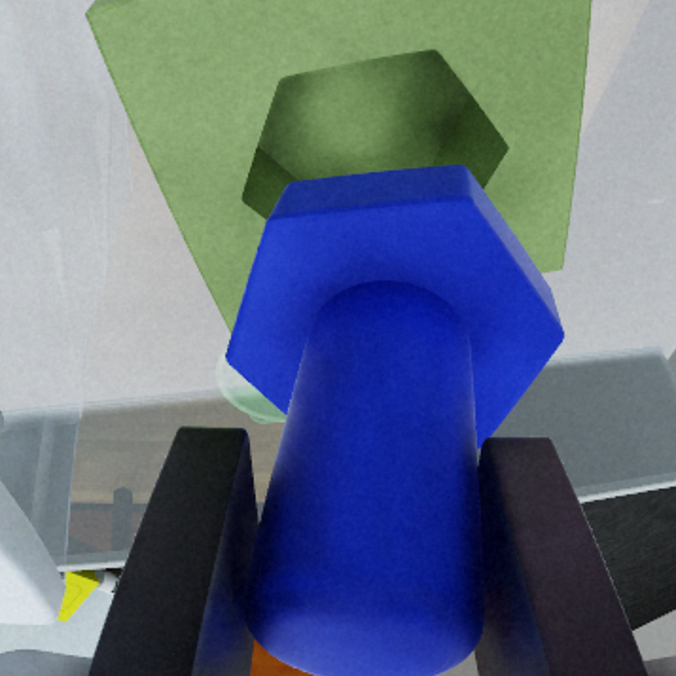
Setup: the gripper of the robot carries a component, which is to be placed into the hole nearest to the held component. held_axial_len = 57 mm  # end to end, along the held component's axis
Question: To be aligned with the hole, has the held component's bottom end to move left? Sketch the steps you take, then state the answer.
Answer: Leading end at x=393, y=299, hole at x=376, y=170
Gap along the axis ≈ 32.9 mm
Pushed straight in, it lands at x=364, y=180
Its miss has a component of 13.8 px left
Scale that way ≈ 5.13 px/mm
Offset = 13.8 / 5.13 = 2.7 mm
=> no
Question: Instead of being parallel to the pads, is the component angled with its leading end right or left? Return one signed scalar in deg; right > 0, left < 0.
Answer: 6
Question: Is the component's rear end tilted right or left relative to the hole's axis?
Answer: left
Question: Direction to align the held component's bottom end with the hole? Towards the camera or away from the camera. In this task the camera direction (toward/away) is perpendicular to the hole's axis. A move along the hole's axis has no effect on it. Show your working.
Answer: Leading end at x=393, y=299, hole at x=376, y=170
Gap along the axis ≈ 32.9 mm
Pushed straight in, it lands at x=364, y=180
Its miss has a component of 7.3 px away from the camera
Scale that way ≈ 4.1 px/mm
Offset = 7.3 / 4.1 = 1.8 mm
=> towards
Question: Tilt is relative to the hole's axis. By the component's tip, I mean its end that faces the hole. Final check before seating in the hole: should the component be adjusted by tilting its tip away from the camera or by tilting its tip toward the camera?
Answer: It should be adjusted by tilting its tip 16° toward the camera.
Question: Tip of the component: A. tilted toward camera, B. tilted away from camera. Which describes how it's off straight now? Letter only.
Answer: B
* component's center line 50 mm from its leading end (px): x=364, y=587
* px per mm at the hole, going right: 5.2
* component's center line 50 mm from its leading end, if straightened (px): x=469, y=619
